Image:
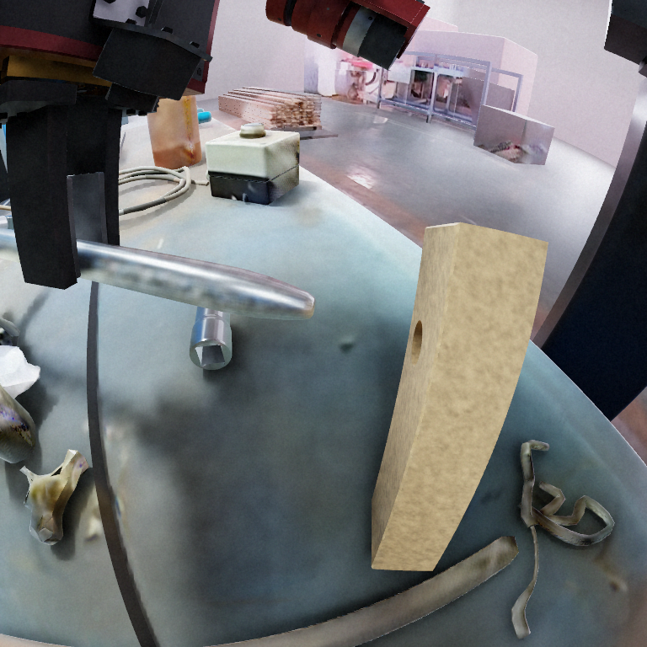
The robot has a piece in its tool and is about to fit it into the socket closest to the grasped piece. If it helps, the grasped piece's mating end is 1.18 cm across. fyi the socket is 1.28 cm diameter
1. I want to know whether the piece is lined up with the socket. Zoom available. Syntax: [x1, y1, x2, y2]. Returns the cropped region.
[170, 190, 470, 490]
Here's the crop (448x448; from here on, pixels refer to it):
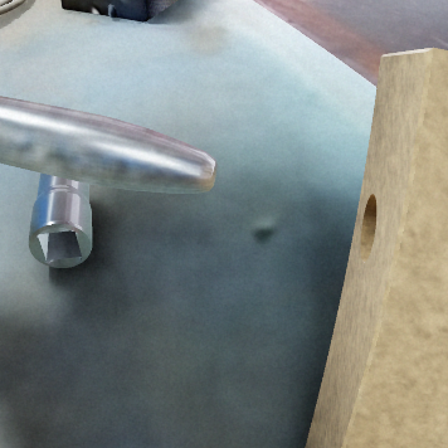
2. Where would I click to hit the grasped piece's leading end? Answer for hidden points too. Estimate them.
(215, 175)
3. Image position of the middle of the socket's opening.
(368, 228)
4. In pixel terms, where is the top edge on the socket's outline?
(372, 193)
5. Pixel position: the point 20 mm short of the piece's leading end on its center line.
(120, 155)
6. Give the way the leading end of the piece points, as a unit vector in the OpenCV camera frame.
[0.97, 0.22, -0.04]
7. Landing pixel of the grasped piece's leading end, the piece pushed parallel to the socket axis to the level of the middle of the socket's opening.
(366, 195)
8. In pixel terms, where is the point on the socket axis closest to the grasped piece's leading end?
(207, 207)
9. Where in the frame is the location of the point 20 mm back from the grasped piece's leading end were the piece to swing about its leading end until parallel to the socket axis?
(119, 164)
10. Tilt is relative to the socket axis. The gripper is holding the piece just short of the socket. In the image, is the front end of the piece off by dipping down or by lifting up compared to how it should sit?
down
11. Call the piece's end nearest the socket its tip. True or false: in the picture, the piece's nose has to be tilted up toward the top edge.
True
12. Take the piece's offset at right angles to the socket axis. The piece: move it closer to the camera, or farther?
Closer
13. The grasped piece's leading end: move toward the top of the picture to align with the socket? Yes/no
no
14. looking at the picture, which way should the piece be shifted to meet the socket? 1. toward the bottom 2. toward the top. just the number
1
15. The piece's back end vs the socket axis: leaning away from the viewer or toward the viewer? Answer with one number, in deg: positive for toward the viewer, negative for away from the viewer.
2.3
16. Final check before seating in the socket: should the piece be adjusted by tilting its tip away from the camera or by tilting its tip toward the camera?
It should be adjusted by tilting its tip 2.3° toward the camera.
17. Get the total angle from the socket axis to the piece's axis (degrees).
5.8
